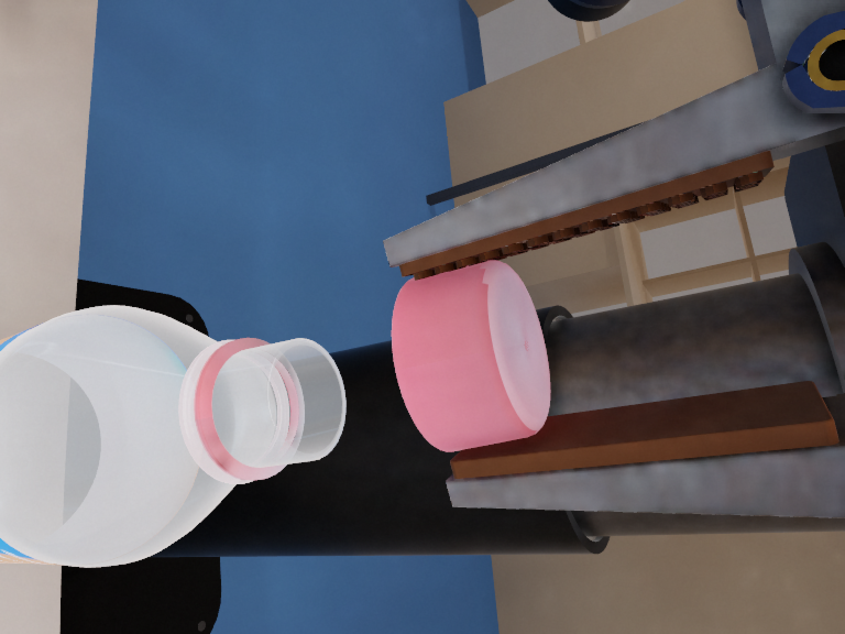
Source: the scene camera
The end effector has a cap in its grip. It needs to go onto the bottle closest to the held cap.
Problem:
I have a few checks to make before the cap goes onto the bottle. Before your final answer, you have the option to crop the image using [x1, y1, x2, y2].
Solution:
[190, 140, 650, 600]
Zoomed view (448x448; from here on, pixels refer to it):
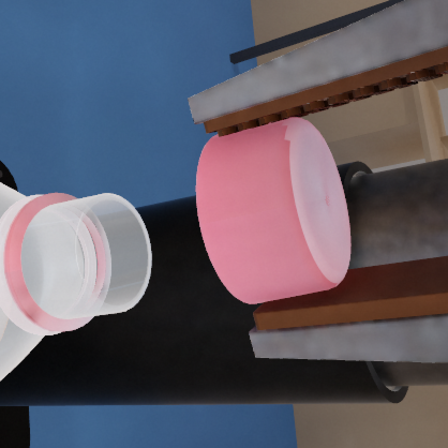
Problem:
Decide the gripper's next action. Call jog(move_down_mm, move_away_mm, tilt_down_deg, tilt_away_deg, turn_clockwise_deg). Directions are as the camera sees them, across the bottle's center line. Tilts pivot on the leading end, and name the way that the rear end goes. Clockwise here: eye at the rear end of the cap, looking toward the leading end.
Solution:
jog(2.5, 3.7, 1, -2, 0)
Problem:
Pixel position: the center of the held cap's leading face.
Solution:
(238, 217)
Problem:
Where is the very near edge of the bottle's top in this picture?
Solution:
(72, 259)
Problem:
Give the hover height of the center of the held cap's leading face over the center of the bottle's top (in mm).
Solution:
33.2 mm
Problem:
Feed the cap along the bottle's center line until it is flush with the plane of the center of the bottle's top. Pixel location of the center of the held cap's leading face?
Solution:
(102, 242)
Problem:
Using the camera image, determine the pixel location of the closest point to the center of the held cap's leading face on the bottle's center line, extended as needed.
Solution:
(249, 228)
